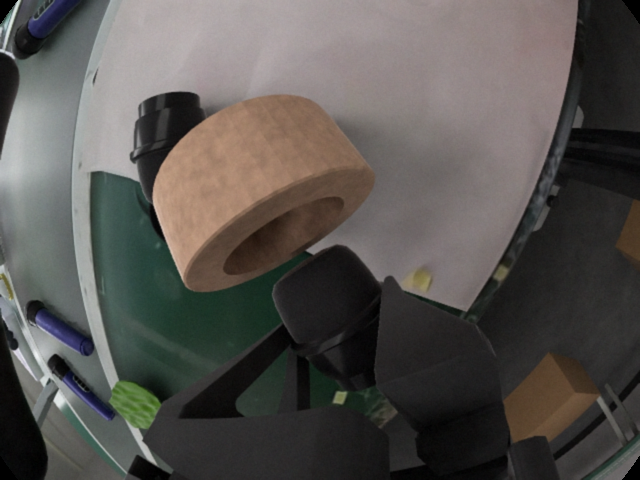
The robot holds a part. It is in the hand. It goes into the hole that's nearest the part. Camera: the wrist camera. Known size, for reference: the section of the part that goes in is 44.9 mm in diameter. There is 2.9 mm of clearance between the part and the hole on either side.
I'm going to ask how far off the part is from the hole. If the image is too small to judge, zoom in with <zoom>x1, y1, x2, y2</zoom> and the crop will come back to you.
<zoom>170, 80, 510, 420</zoom>
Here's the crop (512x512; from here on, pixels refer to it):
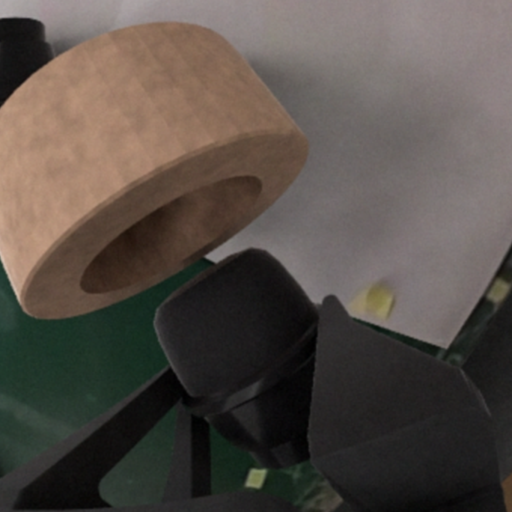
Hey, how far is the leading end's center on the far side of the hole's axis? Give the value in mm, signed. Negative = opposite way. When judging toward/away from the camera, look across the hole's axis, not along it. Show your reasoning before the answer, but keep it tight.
Leading end at (200, 272), hole at (174, 240)
Gap along the axis ≈ 6.7 mm
Pushed straight in, it lands at (188, 253)
Its miss has a component of 18.4 px away from the camera
Scale that way ≈ 0.86 px/mm
Offset = 18.4 / 0.86 = 21.4 mm
So: 21.4
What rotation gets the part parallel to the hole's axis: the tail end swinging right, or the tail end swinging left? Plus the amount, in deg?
Left, 2°
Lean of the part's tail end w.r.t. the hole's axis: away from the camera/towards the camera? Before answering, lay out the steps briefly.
If it were straight, the part would be seen about 81° from end-on
It's seen about 90° from end-on
Its tail end leans 90 - 81 = 9° away from the camera, so its leading end points towards the camera
So: Away
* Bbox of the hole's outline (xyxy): [80, 175, 262, 293]
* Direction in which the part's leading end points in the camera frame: [-0.55, -0.83, 0.04]
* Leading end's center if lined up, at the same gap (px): (188, 263)
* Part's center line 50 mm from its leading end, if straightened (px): (290, 416)
